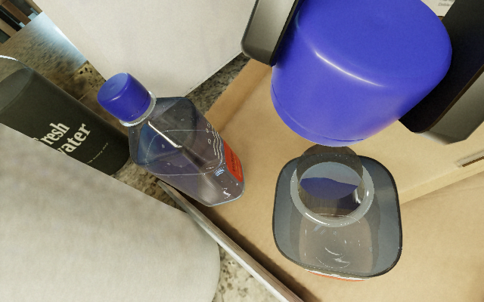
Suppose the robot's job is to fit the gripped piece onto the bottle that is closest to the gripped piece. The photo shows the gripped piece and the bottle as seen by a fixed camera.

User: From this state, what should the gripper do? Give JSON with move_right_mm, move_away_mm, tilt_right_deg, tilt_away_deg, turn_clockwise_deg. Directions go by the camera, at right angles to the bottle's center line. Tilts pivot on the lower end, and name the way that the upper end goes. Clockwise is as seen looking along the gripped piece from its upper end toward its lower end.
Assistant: {"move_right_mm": -0.5, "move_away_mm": -5.9, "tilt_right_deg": -26, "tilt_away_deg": 4, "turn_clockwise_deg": 0}
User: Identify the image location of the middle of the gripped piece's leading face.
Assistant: (324, 97)
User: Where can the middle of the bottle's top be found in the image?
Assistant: (327, 169)
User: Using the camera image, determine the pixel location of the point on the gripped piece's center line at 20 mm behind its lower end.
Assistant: (372, 29)
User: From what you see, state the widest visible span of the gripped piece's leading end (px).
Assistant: 115 px
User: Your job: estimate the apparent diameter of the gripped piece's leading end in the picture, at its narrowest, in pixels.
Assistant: 87 px
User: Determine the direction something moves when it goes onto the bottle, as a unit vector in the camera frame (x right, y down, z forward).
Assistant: [0.34, 0.48, 0.81]
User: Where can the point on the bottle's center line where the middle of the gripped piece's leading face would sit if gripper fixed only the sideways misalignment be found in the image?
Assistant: (323, 115)
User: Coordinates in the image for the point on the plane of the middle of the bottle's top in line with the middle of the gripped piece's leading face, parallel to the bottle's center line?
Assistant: (328, 154)
